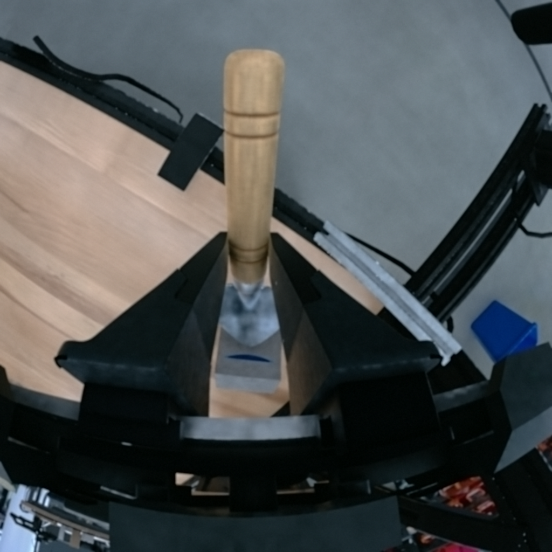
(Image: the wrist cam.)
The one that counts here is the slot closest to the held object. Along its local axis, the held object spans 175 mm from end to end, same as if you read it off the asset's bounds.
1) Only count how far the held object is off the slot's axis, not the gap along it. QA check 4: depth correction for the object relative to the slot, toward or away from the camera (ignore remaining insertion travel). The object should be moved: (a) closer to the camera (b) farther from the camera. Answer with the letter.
a
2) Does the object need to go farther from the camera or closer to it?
Closer to the camera, by 3 mm.
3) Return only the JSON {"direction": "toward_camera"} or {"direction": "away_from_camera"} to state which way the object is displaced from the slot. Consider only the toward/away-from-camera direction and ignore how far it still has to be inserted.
{"direction": "away_from_camera"}
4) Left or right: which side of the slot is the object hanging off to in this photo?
left
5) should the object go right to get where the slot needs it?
yes
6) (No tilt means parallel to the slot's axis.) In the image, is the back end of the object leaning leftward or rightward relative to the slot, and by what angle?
Leftward, 5°
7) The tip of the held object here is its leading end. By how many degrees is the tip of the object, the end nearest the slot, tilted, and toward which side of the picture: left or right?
5° to the right
